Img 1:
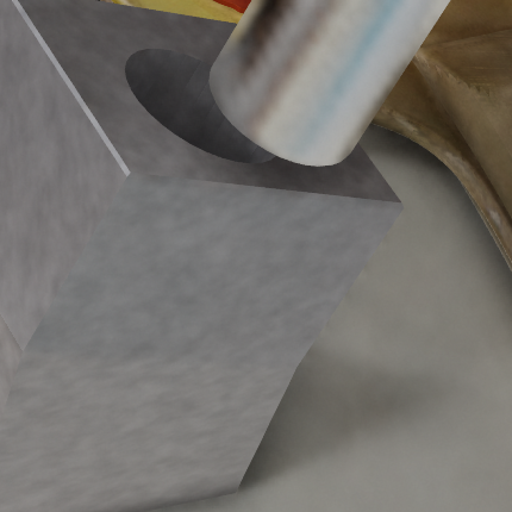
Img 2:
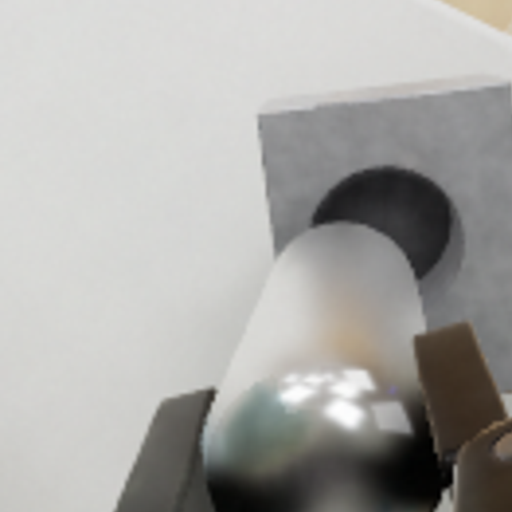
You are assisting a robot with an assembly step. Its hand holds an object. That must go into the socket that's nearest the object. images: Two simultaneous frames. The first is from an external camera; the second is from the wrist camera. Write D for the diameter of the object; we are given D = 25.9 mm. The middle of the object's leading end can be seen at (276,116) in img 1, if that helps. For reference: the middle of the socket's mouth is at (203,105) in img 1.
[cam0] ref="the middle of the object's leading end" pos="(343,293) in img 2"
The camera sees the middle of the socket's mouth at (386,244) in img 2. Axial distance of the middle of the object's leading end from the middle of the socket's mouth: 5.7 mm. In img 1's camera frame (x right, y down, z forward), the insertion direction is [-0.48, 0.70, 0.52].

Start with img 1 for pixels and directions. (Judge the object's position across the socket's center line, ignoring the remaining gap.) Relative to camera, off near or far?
Near
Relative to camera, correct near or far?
Far
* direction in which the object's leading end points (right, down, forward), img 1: [-0.48, 0.69, 0.55]
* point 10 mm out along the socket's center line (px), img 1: (233,56)
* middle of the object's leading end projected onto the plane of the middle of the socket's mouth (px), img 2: (342,285)
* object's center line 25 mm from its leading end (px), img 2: (339,326)
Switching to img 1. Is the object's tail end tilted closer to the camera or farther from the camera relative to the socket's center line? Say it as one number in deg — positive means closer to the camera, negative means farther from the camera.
2
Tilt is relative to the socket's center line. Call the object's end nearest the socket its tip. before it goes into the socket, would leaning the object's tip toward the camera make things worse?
no
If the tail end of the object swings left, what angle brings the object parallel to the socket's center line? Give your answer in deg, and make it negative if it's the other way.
0
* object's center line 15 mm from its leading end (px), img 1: (322,44)
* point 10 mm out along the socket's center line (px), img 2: (388,255)
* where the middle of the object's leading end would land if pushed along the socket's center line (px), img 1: (259,144)
